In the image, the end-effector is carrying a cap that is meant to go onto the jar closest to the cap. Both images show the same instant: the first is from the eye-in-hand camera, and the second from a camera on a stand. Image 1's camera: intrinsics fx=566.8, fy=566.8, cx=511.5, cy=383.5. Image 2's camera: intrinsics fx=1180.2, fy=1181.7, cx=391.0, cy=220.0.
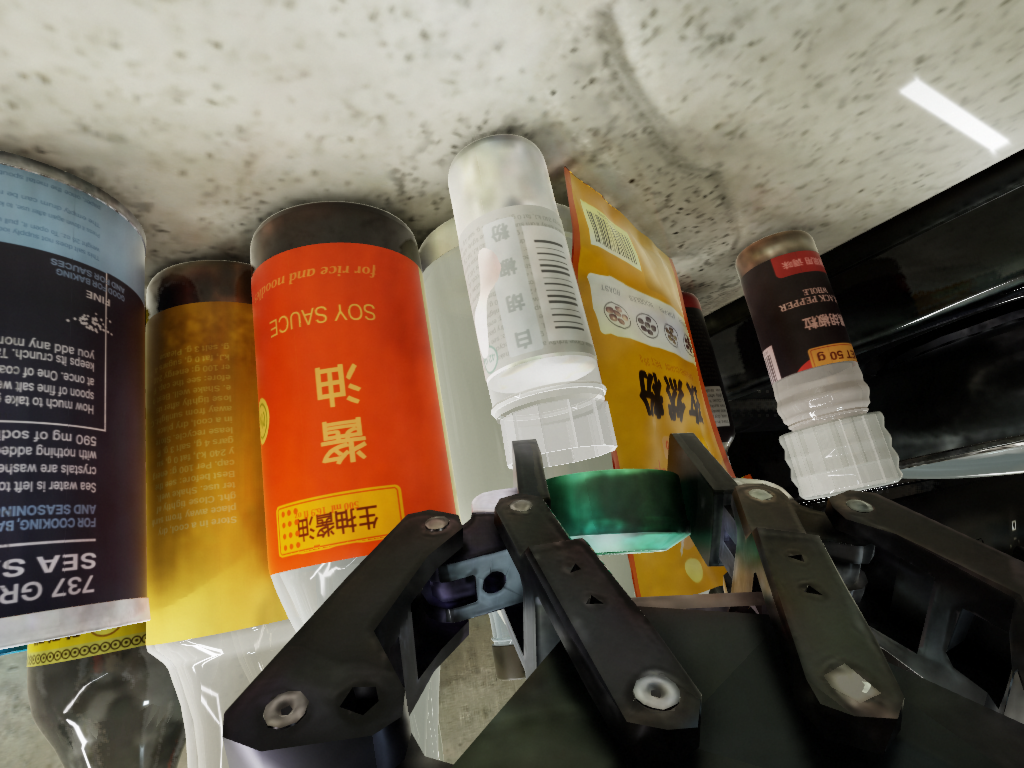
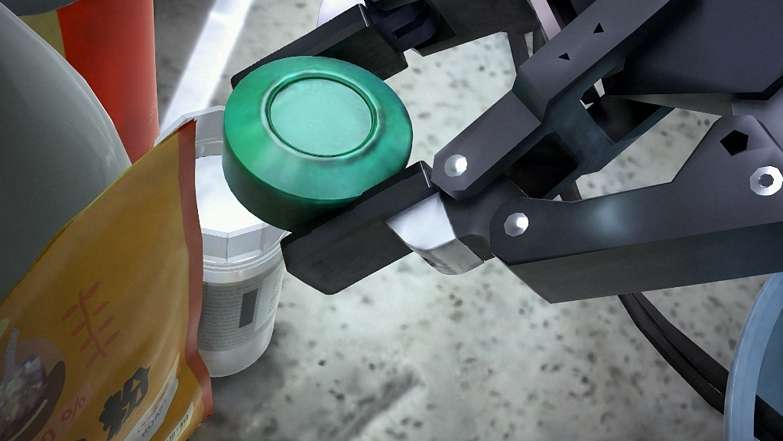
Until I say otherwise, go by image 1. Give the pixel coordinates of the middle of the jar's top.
[561, 458]
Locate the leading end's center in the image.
[606, 481]
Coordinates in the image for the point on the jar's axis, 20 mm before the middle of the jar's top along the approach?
[574, 521]
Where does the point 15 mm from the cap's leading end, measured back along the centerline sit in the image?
[611, 535]
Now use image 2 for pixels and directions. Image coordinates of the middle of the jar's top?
[223, 168]
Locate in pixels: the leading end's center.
[311, 165]
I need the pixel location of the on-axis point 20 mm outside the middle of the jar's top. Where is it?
[226, 126]
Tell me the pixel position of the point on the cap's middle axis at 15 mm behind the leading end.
[317, 124]
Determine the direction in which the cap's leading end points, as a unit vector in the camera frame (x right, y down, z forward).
[-0.15, 0.56, 0.81]
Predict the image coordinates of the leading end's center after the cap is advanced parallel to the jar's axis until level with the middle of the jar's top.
[306, 187]
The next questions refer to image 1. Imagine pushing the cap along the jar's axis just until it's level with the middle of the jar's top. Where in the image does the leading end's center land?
[597, 443]
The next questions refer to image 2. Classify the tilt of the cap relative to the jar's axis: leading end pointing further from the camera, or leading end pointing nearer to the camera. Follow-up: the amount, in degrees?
Nearer, 8°
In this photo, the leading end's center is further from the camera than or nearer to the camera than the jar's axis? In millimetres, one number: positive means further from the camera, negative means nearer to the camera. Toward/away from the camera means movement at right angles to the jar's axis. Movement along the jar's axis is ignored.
-2.3
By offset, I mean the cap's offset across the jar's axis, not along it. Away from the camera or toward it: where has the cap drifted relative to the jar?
Toward it
